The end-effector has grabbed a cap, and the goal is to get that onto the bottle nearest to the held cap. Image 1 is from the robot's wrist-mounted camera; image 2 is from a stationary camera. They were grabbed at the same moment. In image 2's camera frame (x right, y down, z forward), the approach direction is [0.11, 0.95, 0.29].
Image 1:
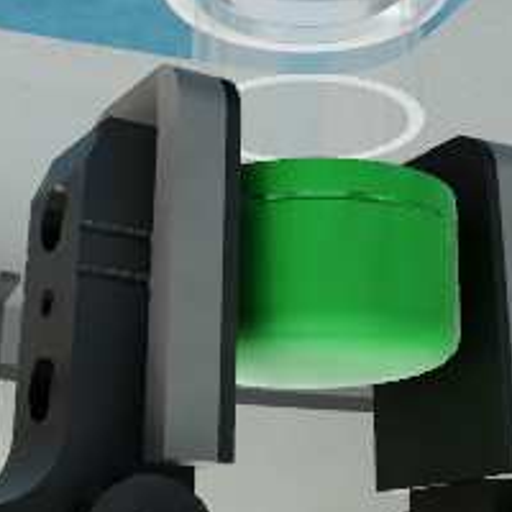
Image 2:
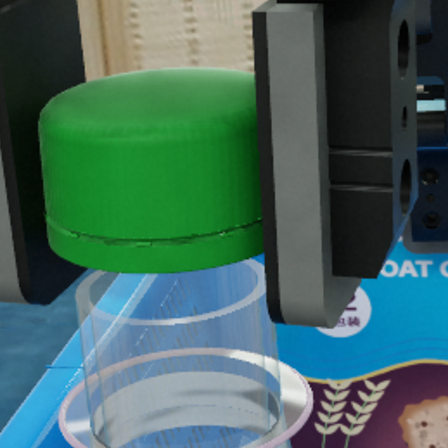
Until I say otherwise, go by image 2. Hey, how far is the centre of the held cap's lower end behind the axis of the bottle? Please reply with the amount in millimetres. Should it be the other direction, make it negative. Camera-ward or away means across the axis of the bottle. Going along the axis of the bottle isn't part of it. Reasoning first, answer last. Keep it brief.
Image 2: leading end at (172, 227), bottle at (172, 285)
Image 1: leading end at (310, 207), bottle at (307, 123)
Let g be the gap along the axis, d the offset away from image 2's camera, and s the offset to the right in image 2
s ≈ 0.8 mm
In image 2 it looks 6.9 mm out along the axis: 0.93 g + 0.37 d = 6.9
In image 1 it looks 8.9 mm out along the axis: 0.92 g - 0.38 d + 0.07 s = 8.9
Solving: g = 8.5 mm, d = -2.7 mm
=> -2.7
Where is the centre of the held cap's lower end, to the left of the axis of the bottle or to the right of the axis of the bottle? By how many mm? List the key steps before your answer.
Leading end at (172, 227), bottle at (172, 285)
Gap along the axis ≈ 8.5 mm
Pushed straight on, it lands at (179, 292)
Its miss has a component of 6.3 px to the right
Scale that way ≈ 7.98 px/mm
Offset = 6.3 / 7.98 = 0.8 mm
=> right, 0.8 mm
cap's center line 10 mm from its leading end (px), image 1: (311, 299)
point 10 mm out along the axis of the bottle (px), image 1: (307, 212)
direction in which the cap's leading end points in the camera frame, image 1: [0.01, -0.86, 0.51]
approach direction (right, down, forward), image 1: [0.02, -0.86, 0.51]
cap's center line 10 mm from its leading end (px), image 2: (166, 149)
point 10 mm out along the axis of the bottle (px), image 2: (164, 210)
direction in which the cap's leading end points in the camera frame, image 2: [0.09, 0.95, 0.29]
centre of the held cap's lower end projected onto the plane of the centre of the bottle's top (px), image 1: (310, 133)
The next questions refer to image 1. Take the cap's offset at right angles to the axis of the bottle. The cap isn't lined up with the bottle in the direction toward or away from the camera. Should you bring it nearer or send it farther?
Nearer
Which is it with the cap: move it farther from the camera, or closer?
Move it closer to the camera, 2.8 mm.
